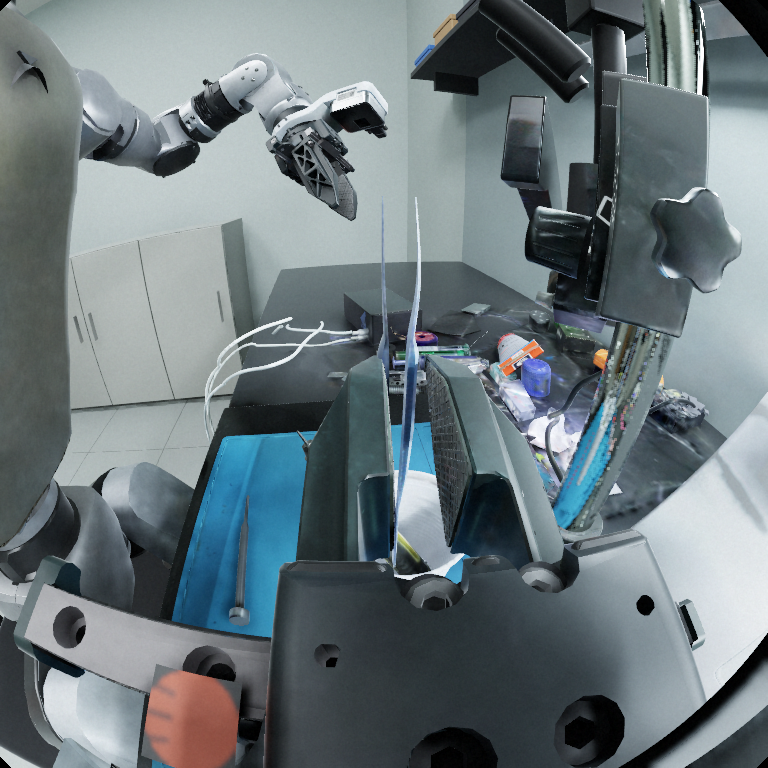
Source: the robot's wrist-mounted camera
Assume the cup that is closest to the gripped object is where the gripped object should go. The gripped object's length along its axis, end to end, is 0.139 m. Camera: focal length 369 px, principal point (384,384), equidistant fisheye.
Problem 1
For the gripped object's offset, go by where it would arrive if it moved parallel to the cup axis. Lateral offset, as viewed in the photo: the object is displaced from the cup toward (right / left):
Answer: Left
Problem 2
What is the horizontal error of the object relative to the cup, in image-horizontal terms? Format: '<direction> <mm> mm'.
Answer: left 4 mm
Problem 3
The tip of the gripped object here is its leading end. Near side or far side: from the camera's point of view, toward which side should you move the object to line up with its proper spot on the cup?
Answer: Far side
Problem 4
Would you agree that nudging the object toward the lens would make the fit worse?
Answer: Yes
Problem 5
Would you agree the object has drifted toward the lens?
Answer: Yes
